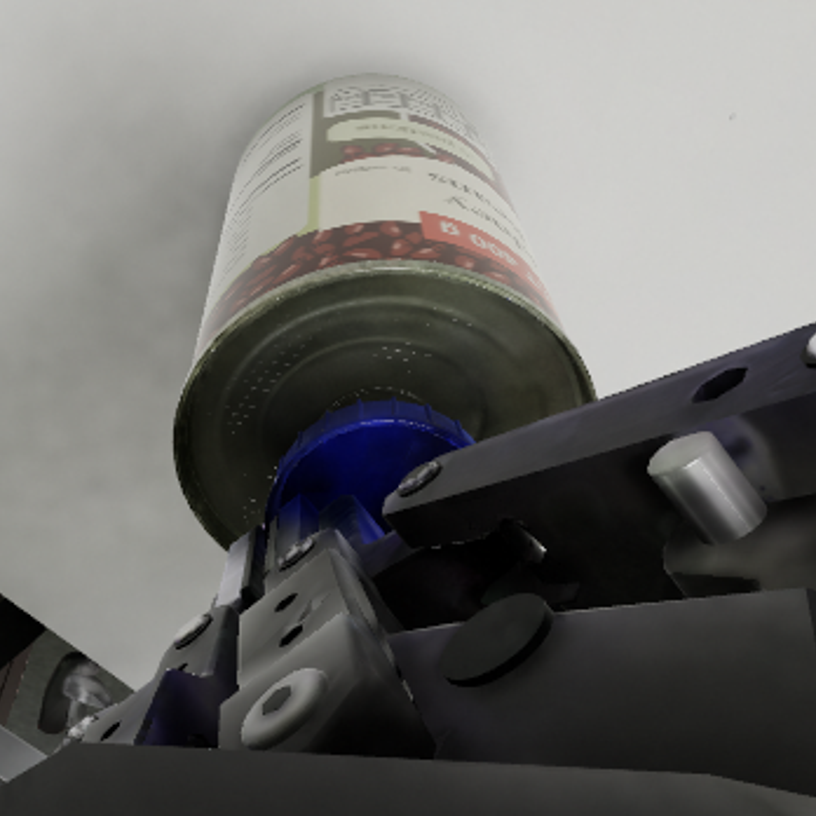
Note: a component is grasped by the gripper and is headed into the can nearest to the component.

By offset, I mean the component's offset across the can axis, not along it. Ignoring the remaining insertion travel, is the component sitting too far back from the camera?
Yes.
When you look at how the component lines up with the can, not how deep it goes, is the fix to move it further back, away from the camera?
No
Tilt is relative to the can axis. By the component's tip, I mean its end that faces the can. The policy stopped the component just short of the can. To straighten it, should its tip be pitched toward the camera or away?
Its tip should be pitched toward the camera.
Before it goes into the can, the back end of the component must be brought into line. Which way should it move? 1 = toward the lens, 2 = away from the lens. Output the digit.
2
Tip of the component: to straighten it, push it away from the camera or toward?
Toward
